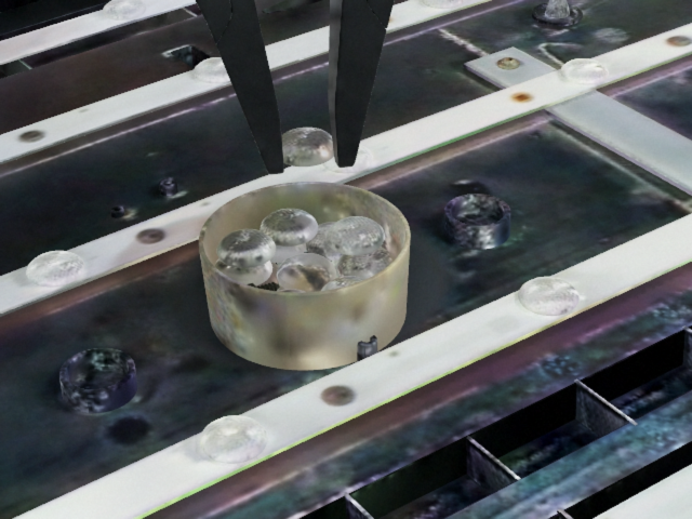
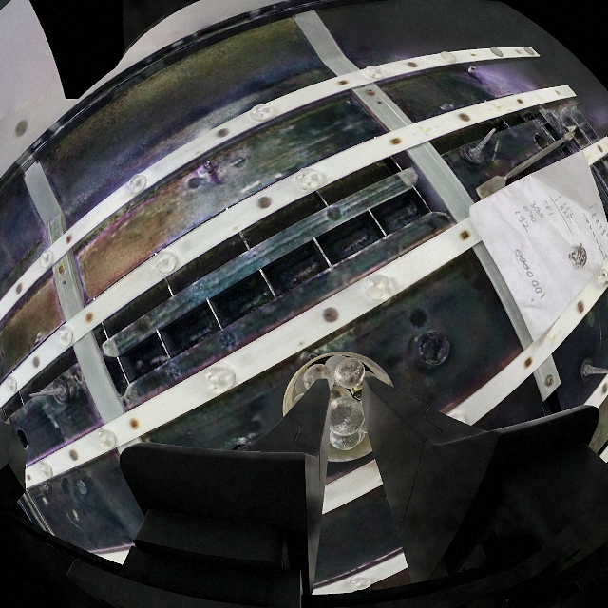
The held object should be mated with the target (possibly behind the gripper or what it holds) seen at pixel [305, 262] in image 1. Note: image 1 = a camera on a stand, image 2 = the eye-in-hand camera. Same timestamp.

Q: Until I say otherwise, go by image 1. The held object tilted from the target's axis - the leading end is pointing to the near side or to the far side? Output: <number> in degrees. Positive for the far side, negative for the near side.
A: 0

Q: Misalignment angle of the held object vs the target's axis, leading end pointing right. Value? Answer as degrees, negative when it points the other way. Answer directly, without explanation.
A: 1
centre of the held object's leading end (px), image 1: (305, 151)
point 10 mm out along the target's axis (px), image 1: (304, 230)
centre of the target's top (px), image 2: (339, 405)
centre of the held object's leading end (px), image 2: (344, 415)
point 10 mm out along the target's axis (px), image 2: (341, 409)
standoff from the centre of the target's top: 35 mm
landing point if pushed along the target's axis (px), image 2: (337, 398)
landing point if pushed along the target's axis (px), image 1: (311, 270)
